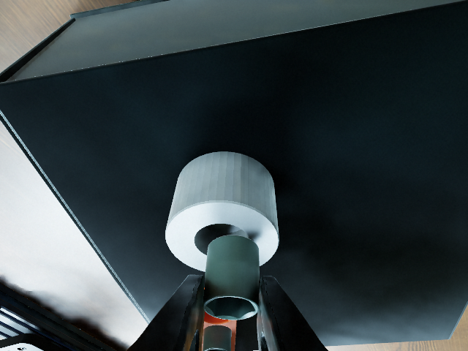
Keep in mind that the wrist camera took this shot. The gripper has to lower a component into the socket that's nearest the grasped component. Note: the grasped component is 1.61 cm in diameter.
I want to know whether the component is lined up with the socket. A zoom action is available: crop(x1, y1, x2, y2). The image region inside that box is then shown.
crop(150, 180, 310, 340)
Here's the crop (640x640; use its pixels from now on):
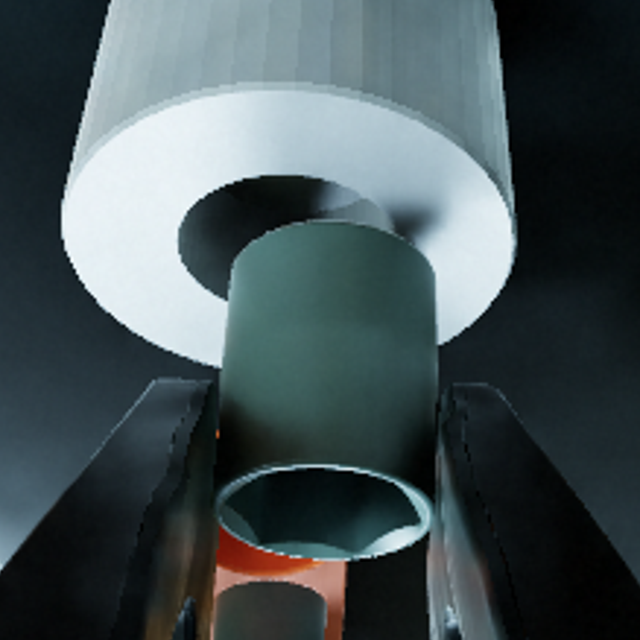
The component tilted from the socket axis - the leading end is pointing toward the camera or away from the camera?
Toward
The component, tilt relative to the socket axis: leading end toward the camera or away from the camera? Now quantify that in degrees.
Toward, 5°
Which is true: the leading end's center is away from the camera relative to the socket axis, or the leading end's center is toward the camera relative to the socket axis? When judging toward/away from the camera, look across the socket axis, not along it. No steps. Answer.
Toward
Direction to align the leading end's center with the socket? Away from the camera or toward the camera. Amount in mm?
Away, 2.4 mm
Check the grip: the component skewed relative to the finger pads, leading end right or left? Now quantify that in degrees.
Right, 2°
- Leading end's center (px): (333, 275)
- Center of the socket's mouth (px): (288, 249)
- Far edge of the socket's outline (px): (285, 316)
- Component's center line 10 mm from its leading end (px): (328, 393)
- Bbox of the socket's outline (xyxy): [177, 174, 399, 316]
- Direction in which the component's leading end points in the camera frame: [0.04, -0.71, 0.71]
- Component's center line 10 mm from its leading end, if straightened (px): (329, 387)
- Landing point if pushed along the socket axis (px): (335, 233)
